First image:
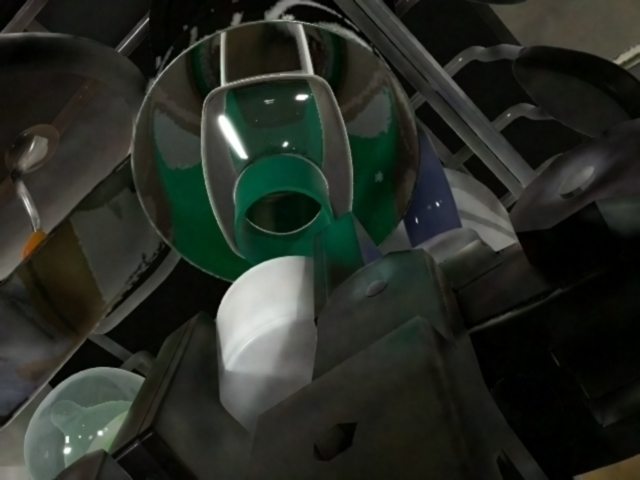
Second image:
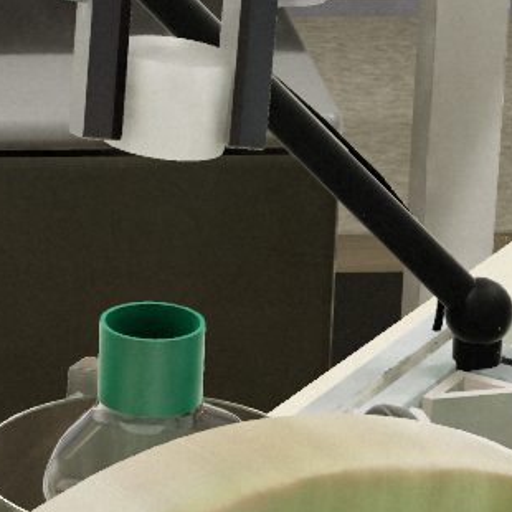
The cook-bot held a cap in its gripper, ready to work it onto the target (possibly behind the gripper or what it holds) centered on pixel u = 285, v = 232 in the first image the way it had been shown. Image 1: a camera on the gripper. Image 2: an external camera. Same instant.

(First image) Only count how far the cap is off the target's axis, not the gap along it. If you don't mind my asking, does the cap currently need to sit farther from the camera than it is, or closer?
farther

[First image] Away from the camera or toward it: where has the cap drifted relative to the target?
Toward it

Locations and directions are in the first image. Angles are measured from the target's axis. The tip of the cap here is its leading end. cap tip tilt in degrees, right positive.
-4

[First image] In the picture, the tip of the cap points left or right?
left

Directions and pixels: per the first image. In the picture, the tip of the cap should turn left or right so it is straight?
right

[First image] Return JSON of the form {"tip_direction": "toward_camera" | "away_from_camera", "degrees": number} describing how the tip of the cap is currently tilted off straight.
{"tip_direction": "away_from_camera", "degrees": 6}

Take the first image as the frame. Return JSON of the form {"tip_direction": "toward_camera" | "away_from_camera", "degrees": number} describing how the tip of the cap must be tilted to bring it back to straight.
{"tip_direction": "toward_camera", "degrees": 6}
